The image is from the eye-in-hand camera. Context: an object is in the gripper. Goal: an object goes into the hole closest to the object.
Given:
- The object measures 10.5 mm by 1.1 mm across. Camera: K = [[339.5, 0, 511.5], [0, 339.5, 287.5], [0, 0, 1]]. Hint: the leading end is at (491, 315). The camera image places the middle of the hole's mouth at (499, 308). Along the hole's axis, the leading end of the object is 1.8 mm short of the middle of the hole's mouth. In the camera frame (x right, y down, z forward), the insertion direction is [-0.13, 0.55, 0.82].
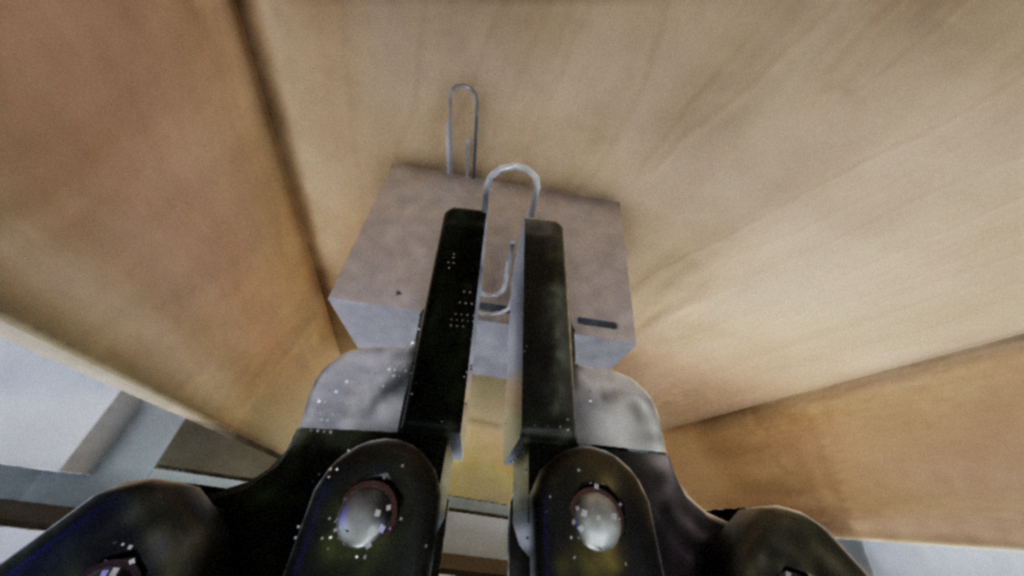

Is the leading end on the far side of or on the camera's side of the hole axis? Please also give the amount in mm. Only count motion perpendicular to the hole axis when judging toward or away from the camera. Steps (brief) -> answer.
Leading end at (491, 315), hole at (499, 308)
Gap along the axis ≈ 1.8 mm
Pushed straight in, it lands at (490, 318)
Its miss has a component of 11.3 px towards the camera
Scale that way ≈ 3.15 px/mm
Offset = 11.3 / 3.15 = 3.6 mm
Final answer: 3.6 mm to the camera's side
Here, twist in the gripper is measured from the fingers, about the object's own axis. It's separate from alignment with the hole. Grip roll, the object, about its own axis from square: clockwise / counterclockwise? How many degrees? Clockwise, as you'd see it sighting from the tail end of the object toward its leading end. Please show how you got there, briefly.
Across its leading end, its midline runs from (478, 315) to (503, 314)
Square in the fingers, that would run from (478, 314) to (503, 316)
So it's rolled about 8° counterclockwise
Final answer: 8° counterclockwise
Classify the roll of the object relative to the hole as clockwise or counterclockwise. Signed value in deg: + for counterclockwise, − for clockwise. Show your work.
Across its leading end, its midline runs from (478, 315) to (503, 314)
Matched to the hole, that would run from (478, 313) to (503, 316)
So it's rolled about 12° counterclockwise
Final answer: 12
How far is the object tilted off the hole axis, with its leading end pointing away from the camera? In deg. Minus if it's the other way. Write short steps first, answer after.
If it were straight, the object would be seen about 29° from end-on
It's seen about 27° from end-on
Its tail end leans 29 - 27 = 2° towards the camera, so its leading end points away from the camera
Final answer: 2
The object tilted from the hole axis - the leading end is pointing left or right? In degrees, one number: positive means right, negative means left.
1
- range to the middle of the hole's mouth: 9.5 cm
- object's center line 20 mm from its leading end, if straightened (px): (498, 271)
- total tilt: 2°
